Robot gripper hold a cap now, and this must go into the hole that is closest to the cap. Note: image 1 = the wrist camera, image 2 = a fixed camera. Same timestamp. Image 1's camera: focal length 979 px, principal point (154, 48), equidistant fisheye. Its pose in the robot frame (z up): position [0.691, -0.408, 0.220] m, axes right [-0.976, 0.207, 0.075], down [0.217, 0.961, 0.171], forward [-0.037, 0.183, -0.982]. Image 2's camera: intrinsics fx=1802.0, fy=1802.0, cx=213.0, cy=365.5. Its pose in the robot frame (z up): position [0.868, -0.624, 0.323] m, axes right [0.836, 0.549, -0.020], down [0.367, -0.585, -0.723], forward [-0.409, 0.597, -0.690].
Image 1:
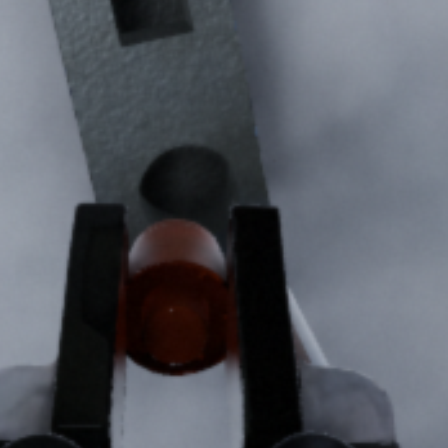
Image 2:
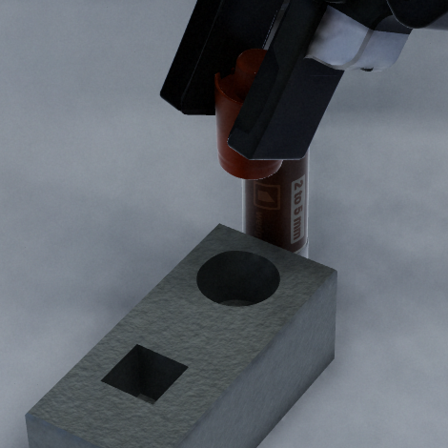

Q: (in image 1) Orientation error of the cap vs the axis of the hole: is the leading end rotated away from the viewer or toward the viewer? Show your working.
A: If it were straight, the cap would be seen about 23° from end-on
It's seen about 22° from end-on
Its back end leans 23 - 22 = 1° toward the viewer, so its leading end points away from the viewer
Final answer: Away
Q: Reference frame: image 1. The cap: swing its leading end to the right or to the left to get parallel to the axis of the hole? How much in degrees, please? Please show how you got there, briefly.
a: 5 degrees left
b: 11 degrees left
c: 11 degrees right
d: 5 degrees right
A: Leading end at (175, 261)
20 mm back along its center line: (175, 312)
If it were straight, that would be at (189, 313)
The difference has a component of 12.7 px to the left
At about 6.96 px/mm, that's 12.7 / 6.96 = 1.8 mm
Its back end leans asin(1.8 / 20) = 5° that way, so its leading end points to the right
Final answer: a
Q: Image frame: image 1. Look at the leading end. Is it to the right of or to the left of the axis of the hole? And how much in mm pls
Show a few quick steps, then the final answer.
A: Leading end at (175, 261), hole at (190, 194)
Gap along the axis ≈ 42.0 mm
Pushed straight in, it lands at (156, 183)
Its miss has a component of 29.8 px to the left
Scale that way ≈ 4.9 px/mm
Offset = 29.8 / 4.9 = 6.1 mm
Final answer: 6.1 mm left
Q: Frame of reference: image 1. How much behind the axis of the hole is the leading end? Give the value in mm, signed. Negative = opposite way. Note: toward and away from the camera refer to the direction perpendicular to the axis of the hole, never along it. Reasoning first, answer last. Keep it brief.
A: Image 1: leading end at (175, 261), hole at (190, 194)
Image 2: leading end at (250, 158), hole at (237, 277)
Let g be the gap along the axis, d the offset away from image 1's camera, and s the offset to the right in image 1
s ≈ -6.1 mm
In image 1 it looks 9.5 mm out along the axis: 0.33 g + 0.94 d + 0.04 s = 9.5
In image 2 it looks 27.3 mm out along the axis: 0.76 g + 0.57 d + 0.32 s = 27.3
Solving: g = 41.7 mm, d = -4.3 mm
Final answer: -4.3
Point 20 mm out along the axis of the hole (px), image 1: (202, 228)
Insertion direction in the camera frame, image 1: [-0.07, -0.17, 0.98]
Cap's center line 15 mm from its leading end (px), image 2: (253, 107)
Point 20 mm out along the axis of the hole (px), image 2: (237, 214)
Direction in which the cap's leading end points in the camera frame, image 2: [-0.04, 0.67, 0.74]
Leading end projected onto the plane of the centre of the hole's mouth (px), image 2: (251, 296)
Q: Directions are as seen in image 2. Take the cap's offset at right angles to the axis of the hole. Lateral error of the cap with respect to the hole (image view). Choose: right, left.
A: Right
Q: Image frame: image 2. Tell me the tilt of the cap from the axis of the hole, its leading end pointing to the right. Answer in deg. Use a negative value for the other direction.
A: -4
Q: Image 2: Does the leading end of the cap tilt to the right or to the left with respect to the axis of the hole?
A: Left
